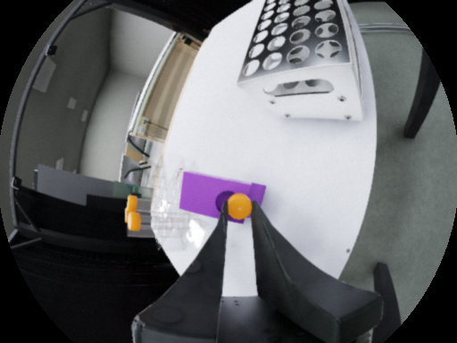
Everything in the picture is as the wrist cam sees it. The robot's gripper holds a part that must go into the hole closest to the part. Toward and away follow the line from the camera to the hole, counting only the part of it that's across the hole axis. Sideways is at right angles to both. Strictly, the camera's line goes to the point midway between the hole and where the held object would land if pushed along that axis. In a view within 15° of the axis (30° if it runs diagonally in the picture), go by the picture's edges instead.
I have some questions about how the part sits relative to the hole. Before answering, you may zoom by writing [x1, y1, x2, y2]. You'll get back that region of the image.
[190, 160, 290, 260]
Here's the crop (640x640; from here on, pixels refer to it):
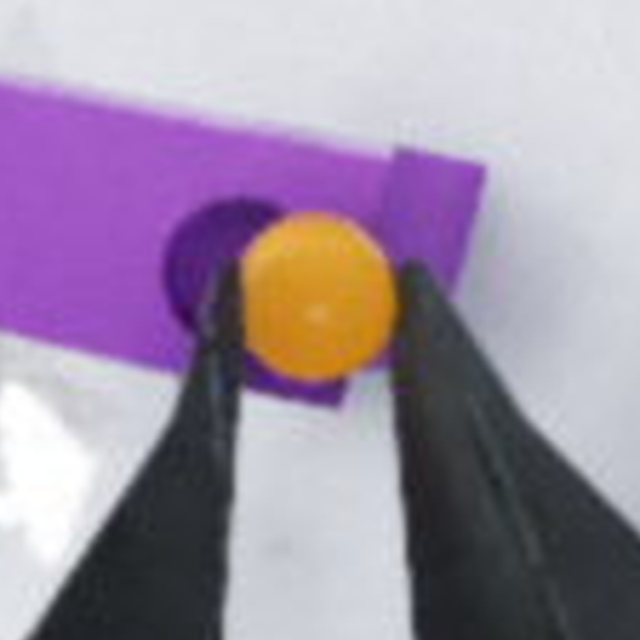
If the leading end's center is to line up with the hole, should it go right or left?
Left
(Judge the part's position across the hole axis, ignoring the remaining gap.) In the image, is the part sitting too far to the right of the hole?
Yes
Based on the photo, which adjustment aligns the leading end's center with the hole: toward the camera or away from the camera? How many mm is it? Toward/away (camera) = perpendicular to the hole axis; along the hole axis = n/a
Away, 5.2 mm
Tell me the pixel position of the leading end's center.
x=312, y=284
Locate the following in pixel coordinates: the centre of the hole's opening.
x=242, y=277
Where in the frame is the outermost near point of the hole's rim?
x=279, y=207
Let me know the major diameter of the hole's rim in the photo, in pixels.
163 px
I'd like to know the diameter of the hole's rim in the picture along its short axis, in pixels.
155 px
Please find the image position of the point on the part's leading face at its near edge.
x=348, y=220
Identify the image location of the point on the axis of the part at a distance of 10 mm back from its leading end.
x=317, y=309
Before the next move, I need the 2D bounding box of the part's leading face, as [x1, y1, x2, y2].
[237, 212, 387, 354]
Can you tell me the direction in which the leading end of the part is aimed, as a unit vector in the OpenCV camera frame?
[0.01, -0.12, 0.99]
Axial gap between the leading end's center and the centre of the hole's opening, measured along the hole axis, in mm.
Unclear at this size: probably 0 to 16 mm. A closer look would help.
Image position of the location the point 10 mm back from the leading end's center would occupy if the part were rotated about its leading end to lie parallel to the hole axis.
x=305, y=303
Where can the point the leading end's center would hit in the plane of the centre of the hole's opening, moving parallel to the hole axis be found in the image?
x=315, y=277
